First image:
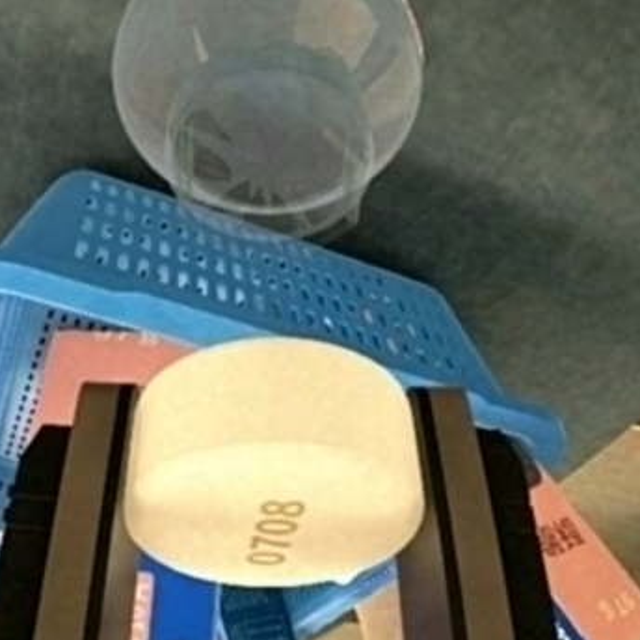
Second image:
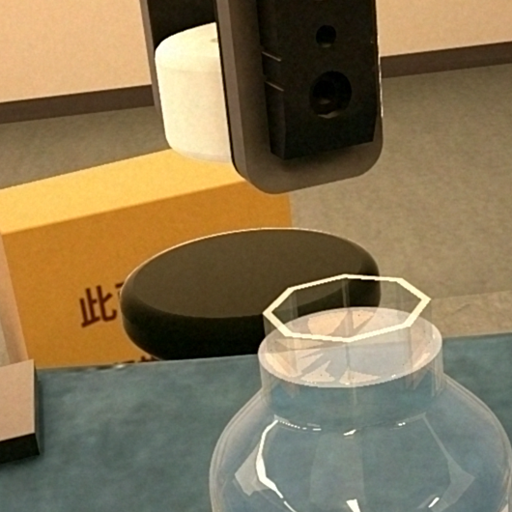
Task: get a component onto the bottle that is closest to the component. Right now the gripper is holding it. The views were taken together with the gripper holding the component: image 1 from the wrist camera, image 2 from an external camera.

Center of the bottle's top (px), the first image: [269, 192]
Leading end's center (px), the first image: [272, 421]
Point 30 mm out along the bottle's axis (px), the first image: [271, 343]
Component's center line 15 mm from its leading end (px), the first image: [273, 524]
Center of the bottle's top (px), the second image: [346, 306]
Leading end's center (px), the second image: [274, 133]
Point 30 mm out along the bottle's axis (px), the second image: [332, 146]
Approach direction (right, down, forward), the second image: [0.12, 0.89, 0.44]
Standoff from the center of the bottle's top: 34 mm
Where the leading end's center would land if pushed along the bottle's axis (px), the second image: [294, 320]
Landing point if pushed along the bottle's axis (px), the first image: [271, 243]
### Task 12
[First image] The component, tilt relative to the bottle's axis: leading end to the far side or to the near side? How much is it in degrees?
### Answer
0 deg
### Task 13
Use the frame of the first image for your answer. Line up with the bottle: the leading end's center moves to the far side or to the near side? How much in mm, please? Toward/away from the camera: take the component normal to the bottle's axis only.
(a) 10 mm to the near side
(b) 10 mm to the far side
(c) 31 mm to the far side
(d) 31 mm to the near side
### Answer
a
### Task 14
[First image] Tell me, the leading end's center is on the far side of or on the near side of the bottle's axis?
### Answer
Far side
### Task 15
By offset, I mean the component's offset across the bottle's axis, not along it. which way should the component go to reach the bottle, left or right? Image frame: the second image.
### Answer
right
